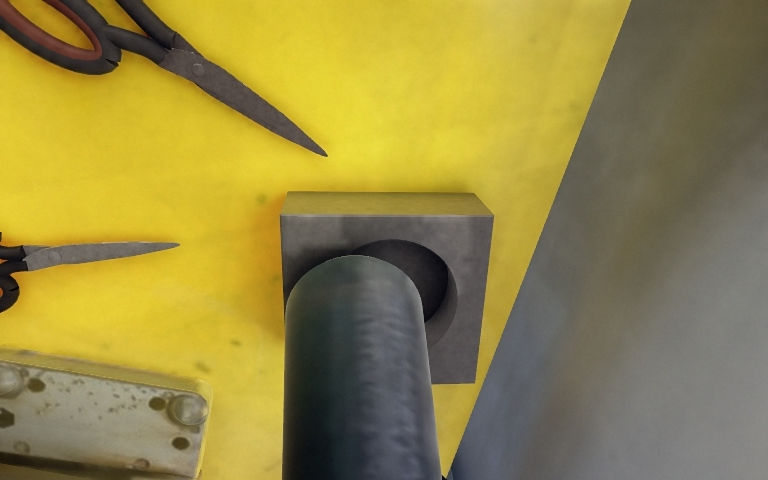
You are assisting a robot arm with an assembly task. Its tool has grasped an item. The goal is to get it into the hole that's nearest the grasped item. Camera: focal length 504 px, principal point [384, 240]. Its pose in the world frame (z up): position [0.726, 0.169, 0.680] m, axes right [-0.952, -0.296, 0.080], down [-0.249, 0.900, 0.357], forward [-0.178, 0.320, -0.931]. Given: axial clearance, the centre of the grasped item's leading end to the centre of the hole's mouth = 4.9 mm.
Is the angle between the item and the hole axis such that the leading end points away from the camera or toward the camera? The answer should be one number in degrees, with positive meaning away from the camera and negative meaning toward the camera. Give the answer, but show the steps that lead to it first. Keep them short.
If it were straight, the item would be seen about 29° from end-on
It's seen about 34° from end-on
Its rear end leans 34 - 29 = 5° away from the camera, so its leading end points toward the camera
So: -5
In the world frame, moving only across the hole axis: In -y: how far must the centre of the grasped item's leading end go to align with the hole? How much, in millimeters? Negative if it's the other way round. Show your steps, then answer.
Move right ≈ 20.0 mm, along [-0.92, -0.39, 0.00]
Move away from the camera ≈ 1.0 mm, along [-0.39, 0.92, 0.00]
y: 20.0 × -0.39 + 1.0 × 0.92 = -6.9 mm
So: +6.9
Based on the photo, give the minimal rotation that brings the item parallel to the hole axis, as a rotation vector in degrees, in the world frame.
[5, 1, 0]
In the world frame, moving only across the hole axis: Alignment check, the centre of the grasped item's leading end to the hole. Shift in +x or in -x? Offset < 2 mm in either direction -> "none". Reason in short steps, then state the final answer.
Move right ≈ 20.0 mm, along [-0.92, -0.39, 0.00]
Move away from the camera ≈ 1.0 mm, along [-0.39, 0.92, 0.00]
x: 20.0 × -0.92 + 1.0 × -0.39 = -18.8 mm
So: -x
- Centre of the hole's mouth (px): [390, 303]
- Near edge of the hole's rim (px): [383, 239]
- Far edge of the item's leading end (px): [361, 361]
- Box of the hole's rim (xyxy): [320, 239, 457, 362]
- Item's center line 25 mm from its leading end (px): [355, 339]
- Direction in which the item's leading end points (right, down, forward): [-0.08, -0.44, 0.90]
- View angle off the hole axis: 29°
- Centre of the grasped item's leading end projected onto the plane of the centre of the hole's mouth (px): [354, 306]
